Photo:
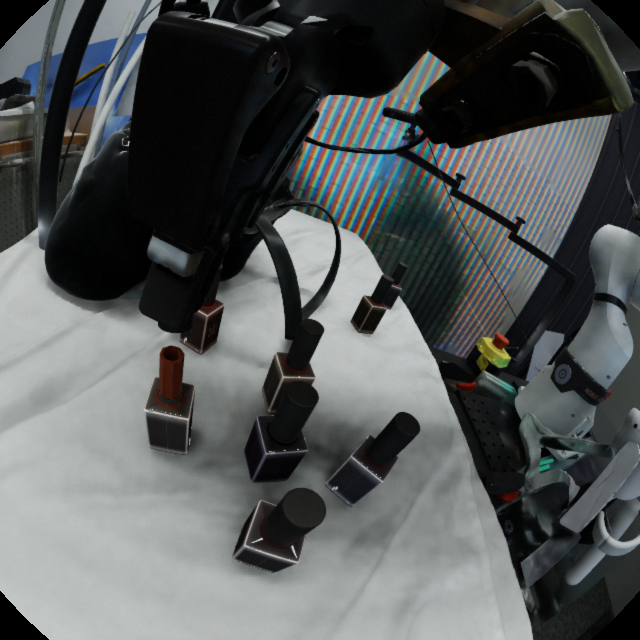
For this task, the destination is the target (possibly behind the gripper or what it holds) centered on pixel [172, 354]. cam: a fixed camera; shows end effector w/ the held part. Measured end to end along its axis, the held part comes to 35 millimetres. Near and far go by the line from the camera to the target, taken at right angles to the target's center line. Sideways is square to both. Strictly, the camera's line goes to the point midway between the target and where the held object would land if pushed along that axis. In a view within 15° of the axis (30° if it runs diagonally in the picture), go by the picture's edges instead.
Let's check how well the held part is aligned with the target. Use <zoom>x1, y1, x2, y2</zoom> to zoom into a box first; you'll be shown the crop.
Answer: <zoom>130, 290, 230, 390</zoom>
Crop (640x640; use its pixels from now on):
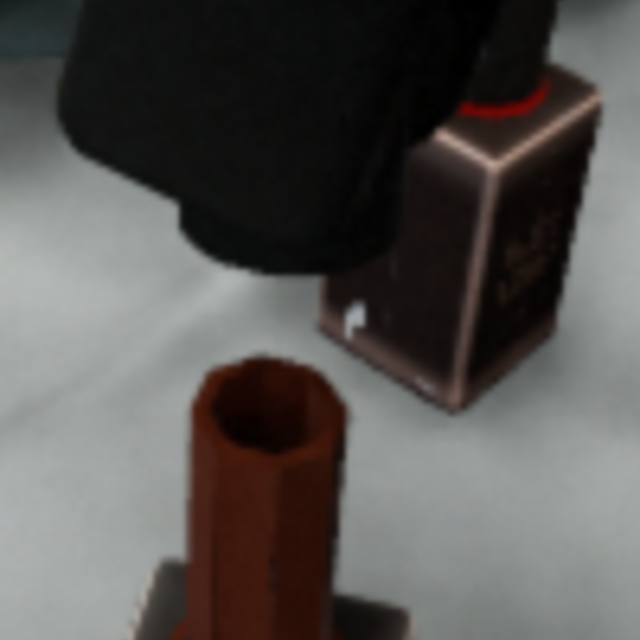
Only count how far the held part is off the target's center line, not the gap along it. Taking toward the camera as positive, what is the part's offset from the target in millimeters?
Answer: -3 mm
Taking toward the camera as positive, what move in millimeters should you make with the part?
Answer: 3 mm
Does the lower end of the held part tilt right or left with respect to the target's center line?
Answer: Right
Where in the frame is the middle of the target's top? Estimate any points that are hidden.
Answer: (269, 410)
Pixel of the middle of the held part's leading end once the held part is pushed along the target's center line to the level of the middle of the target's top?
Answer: (277, 388)
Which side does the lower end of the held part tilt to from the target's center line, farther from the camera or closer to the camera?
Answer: Closer
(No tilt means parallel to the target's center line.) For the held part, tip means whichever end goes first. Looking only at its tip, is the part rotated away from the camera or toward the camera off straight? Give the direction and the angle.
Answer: Toward the camera, 12°
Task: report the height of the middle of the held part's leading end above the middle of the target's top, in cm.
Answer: 1.6 cm
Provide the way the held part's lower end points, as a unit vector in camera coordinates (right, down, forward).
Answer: [-0.22, 0.91, 0.35]
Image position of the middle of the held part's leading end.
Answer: (291, 225)
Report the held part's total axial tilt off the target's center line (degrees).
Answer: 13 degrees
